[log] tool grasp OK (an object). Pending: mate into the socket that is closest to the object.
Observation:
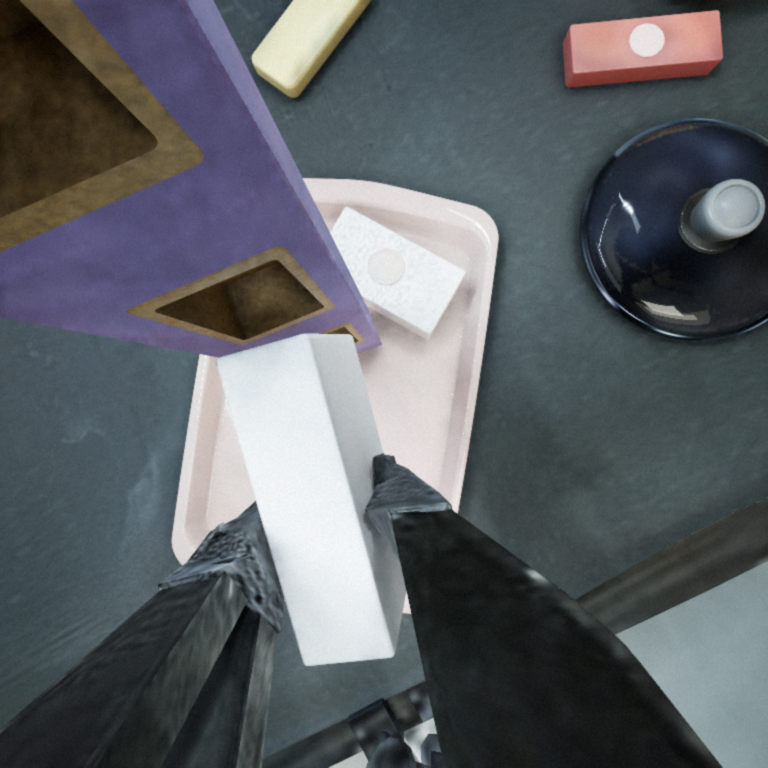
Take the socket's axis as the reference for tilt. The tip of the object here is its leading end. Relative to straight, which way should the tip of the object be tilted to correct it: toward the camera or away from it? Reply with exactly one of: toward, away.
away
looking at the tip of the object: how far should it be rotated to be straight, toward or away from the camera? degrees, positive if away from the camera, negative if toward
+8.0°
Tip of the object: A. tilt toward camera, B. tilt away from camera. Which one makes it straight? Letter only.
B
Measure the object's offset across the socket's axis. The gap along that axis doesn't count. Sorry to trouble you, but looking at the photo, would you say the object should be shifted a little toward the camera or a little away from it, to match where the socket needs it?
toward
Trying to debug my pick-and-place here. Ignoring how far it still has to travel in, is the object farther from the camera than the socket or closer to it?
Farther
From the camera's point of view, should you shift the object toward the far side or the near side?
The near side
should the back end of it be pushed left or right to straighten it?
right
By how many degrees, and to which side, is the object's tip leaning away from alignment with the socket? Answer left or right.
5.2 degrees, right
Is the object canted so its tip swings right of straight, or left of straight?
Right
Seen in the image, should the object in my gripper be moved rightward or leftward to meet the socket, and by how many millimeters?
Leftward, 5.1 mm
